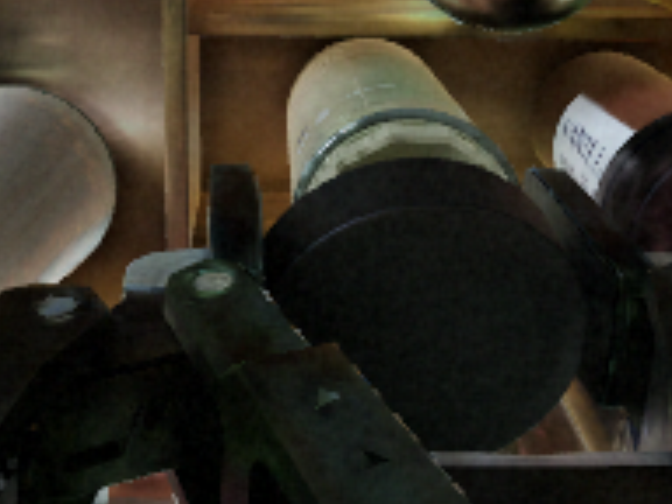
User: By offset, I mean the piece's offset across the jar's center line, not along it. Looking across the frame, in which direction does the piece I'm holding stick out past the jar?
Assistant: To the left.
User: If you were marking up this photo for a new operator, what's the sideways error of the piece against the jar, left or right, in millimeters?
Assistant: Left, 4.9 mm
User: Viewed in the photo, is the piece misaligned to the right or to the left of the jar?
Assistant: Left
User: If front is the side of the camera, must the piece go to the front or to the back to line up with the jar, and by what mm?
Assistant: To the back, 8.6 mm.
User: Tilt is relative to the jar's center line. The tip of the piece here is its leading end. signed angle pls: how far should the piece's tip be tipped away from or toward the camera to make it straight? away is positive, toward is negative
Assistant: +15°
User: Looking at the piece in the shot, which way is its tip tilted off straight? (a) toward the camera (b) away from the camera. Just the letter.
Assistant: a
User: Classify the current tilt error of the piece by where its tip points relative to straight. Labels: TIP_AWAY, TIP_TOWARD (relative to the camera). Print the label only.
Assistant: TIP_TOWARD
